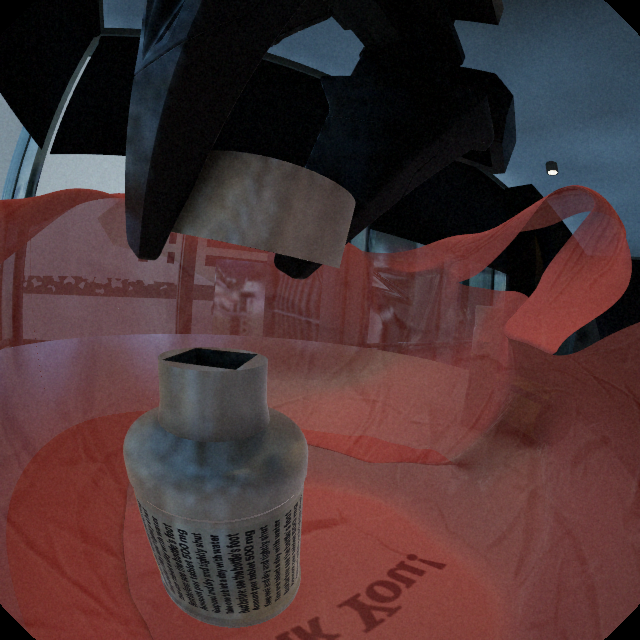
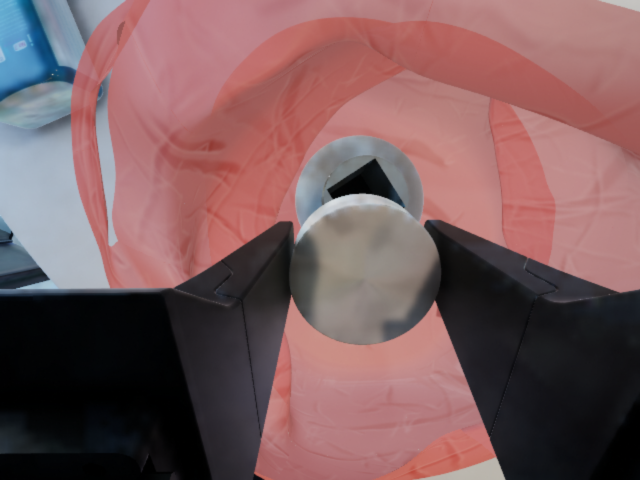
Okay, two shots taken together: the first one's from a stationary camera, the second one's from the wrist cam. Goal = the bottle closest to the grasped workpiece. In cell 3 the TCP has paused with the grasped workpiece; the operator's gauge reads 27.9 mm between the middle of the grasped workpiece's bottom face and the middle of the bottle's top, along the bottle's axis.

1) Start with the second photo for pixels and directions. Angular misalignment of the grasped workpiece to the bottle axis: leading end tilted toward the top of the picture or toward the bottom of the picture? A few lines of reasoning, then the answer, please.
Leading end at x=359, y=260
10 mm back along its center line: x=363, y=272
If it were straight, that would be at x=363, y=264
The difference has a component of 7.8 px toward the bottom of the picture
At about 3.69 px/mm, that's 7.8 / 3.69 = 2.1 mm
Its rear end leans asin(2.1 / 10) = 12° that way, so its leading end points toward the top of the picture
So: Up
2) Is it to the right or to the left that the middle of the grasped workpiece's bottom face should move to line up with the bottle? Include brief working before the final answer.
Leading end at x=359, y=260, bottle at x=366, y=198
Gap along the axis ≈ 27.9 mm
Pushed straight on, it lands at x=352, y=250
Its miss has a component of 13.3 px to the left
Scale that way ≈ 2.72 px/mm
Offset = 13.3 / 2.72 = 4.9 mm
So: Right
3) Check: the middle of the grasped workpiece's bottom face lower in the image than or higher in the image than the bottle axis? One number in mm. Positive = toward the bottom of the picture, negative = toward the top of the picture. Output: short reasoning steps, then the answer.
Leading end at x=359, y=260, bottle at x=366, y=198
Gap along the axis ≈ 27.9 mm
Pushed straight on, it lands at x=352, y=250
Its miss has a component of 52.5 px toward the bottom of the picture
Scale that way ≈ 2.71 px/mm
Offset = 52.5 / 2.71 = 19.4 mm
So: 19.4
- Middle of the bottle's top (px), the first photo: x=212, y=356
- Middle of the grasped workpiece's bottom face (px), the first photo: x=249, y=247
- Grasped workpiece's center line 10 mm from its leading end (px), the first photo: x=260, y=202
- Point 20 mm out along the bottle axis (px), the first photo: x=215, y=284
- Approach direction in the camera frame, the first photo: [-0.07, 1.00, 0.07]
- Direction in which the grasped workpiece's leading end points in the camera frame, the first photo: [-0.24, 0.95, 0.18]
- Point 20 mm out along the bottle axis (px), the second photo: x=373, y=195
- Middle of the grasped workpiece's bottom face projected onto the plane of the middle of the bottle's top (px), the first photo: x=242, y=375
